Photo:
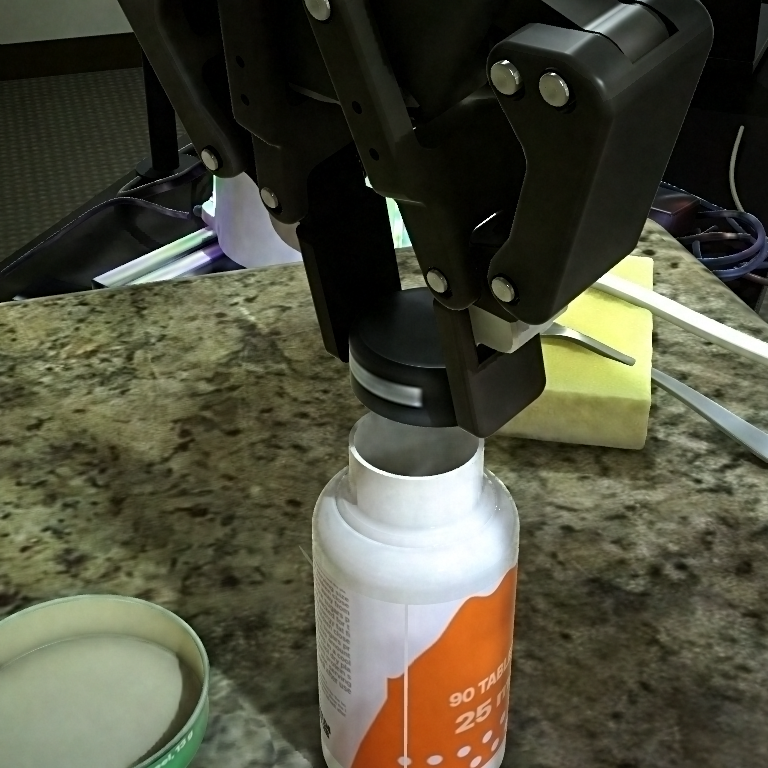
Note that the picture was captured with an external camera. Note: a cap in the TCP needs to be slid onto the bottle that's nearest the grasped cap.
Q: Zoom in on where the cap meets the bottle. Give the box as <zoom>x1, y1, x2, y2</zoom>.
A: <zoom>340, 290, 620, 570</zoom>
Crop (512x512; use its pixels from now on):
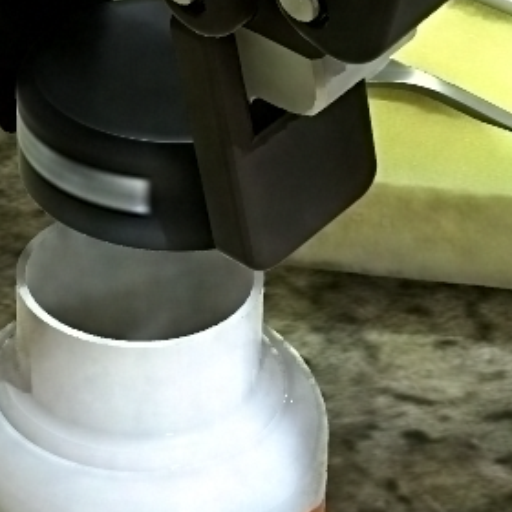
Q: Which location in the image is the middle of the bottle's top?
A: [139, 272]
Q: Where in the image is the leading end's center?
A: [178, 163]
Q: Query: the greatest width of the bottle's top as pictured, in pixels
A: 248 px
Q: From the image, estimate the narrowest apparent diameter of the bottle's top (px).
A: 142 px
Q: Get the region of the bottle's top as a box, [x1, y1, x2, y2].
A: [17, 204, 264, 347]
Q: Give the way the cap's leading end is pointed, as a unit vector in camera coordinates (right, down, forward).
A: [0.02, 0.84, 0.54]
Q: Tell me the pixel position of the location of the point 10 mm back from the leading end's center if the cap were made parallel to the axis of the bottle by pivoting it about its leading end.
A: [179, 94]
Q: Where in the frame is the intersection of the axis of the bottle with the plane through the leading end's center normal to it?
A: [140, 182]
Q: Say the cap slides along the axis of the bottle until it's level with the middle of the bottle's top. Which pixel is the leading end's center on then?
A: [176, 252]
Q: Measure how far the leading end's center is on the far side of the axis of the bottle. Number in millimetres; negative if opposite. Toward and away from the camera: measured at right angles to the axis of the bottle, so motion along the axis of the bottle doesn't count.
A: 4.6
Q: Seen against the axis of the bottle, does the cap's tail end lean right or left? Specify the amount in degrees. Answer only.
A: left, 1 degree
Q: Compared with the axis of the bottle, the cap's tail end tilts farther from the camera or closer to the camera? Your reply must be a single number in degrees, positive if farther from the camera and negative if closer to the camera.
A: 0
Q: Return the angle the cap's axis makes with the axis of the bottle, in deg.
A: 1 degree
